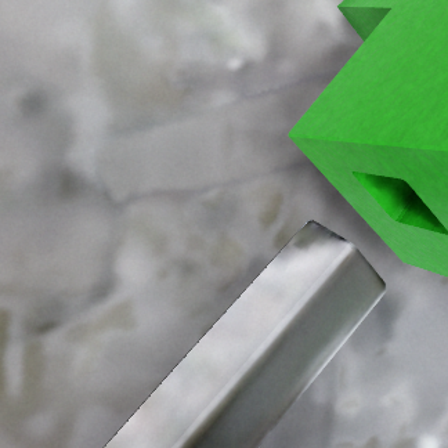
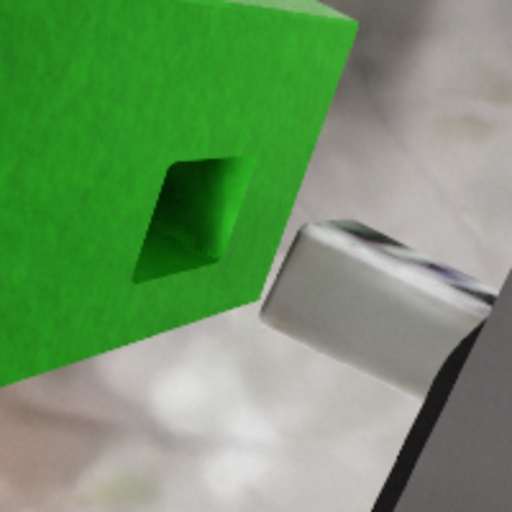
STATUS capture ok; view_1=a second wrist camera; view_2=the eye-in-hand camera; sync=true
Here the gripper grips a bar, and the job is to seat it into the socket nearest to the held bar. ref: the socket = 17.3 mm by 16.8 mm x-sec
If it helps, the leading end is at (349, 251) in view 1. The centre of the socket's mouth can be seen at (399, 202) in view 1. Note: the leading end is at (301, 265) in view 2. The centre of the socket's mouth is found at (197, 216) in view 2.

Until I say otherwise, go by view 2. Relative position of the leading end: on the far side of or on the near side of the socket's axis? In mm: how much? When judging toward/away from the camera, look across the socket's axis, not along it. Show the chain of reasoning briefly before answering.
View 2: leading end at (301, 265), socket at (197, 216)
View 1: leading end at (349, 251), socket at (399, 202)
Let g be the gap along the axis, d the offset away from view 2's camera, and s the offset downward in view 2
s ≈ -0.2 mm
In view 2 it looks 13.4 mm out along the axis: 0.87 g + 0.49 d = 13.4
In view 1 it looks -2.4 mm across the axis (right is positive): -0.87 d - 0.49 s = -2.4
Solving: g = 13.8 mm, d = 2.9 mm
So: far side, 2.9 mm
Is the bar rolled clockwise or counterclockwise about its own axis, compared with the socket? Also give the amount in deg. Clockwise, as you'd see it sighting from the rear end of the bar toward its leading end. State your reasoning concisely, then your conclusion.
Across its leading end, its midline runs from (278, 314) to (325, 216)
Matched to the socket, that would run from (281, 313) to (321, 216)
So it's rolled about 8° clockwise
So: clockwise, 8 degrees
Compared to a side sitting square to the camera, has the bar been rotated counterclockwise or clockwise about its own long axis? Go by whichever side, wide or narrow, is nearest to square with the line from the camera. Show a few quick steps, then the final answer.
Across its leading end, its midline runs from (278, 314) to (325, 216)
Square to the camera, that would run from (272, 315) to (330, 217)
So it's rolled about 16° counterclockwise
So: counterclockwise
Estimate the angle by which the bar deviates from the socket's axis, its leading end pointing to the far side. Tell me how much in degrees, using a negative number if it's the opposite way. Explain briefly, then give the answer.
Leading end at (301, 265)
10 mm back along its center line: (371, 299)
If it were straight, that would be at (369, 298)
The difference has a component of 3.1 px to the far side
At about 2.7 px/mm, that's 3.1 / 2.7 = 1.1 mm
Its rear end leans asin(1.1 / 10) = 6° that way, so its leading end points to the near side
So: -6
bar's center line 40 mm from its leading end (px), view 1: (202, 420)
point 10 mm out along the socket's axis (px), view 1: (371, 242)
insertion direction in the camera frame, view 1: [0.59, -0.72, 0.35]
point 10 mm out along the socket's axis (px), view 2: (266, 250)
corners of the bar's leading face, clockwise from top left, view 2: (300, 219), (346, 213), (302, 306), (251, 324)
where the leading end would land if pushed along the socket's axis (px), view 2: (209, 220)
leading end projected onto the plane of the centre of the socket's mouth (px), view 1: (388, 197)
